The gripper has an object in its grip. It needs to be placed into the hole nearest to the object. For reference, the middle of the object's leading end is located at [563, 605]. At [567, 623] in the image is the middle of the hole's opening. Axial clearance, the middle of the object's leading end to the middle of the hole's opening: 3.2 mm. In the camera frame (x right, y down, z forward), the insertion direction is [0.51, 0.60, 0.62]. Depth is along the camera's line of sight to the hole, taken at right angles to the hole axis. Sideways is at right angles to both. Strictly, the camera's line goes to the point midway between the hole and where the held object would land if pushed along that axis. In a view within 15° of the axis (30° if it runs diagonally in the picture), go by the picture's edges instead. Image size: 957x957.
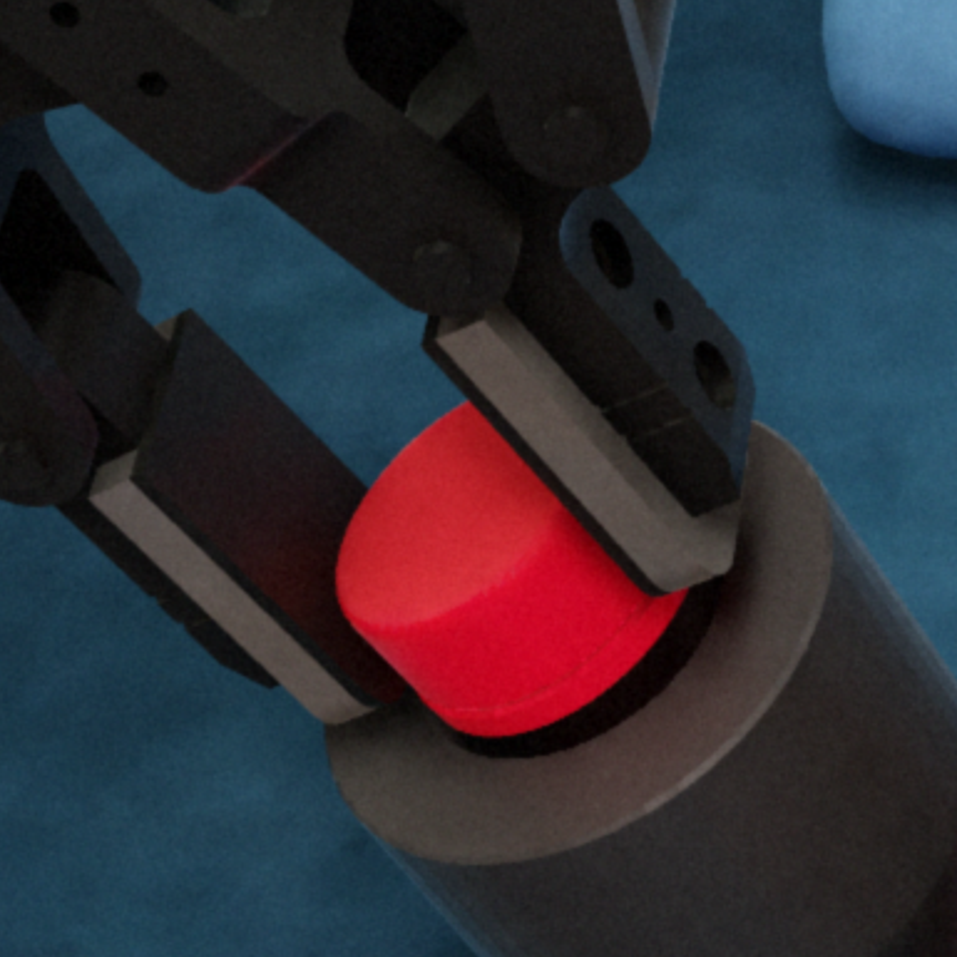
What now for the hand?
Tilt the object's back end 4 deg right and 6 deg to the near side, pivoting on its leading end. Move the object 1 mm left and 1 mm to the far side. Then push it straight in.
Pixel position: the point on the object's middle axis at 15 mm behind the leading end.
[470, 507]
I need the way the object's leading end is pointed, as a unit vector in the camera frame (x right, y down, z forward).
[0.61, 0.60, 0.52]
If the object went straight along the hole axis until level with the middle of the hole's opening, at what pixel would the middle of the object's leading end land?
[579, 626]
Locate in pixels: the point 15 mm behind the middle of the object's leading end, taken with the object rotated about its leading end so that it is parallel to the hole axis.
[486, 507]
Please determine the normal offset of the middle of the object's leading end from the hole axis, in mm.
2 mm
